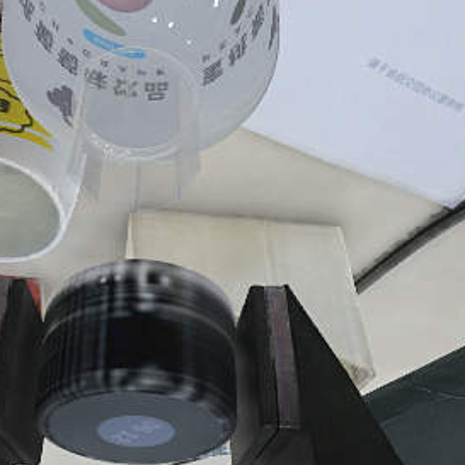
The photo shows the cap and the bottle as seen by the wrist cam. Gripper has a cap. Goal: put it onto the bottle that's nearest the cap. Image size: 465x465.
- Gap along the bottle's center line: 32 mm
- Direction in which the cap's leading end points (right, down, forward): [0.02, -0.81, 0.59]
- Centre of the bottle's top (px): (132, 171)
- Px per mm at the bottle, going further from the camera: 3.8
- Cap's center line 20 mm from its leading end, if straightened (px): (135, 434)
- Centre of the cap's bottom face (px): (140, 319)
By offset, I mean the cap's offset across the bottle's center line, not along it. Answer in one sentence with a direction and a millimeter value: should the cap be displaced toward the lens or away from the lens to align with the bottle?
It should be displaced 3 mm toward the lens.
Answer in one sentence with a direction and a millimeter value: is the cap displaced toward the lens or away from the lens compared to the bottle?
It is displaced 3 mm away from the lens.
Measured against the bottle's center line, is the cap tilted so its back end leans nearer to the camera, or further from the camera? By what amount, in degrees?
Nearer, 5°
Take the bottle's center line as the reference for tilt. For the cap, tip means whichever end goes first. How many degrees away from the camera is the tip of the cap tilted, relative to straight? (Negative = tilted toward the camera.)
5°
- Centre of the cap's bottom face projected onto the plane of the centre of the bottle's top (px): (145, 182)
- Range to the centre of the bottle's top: 10.8 cm
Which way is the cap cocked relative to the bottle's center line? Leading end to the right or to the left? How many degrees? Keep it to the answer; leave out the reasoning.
0°
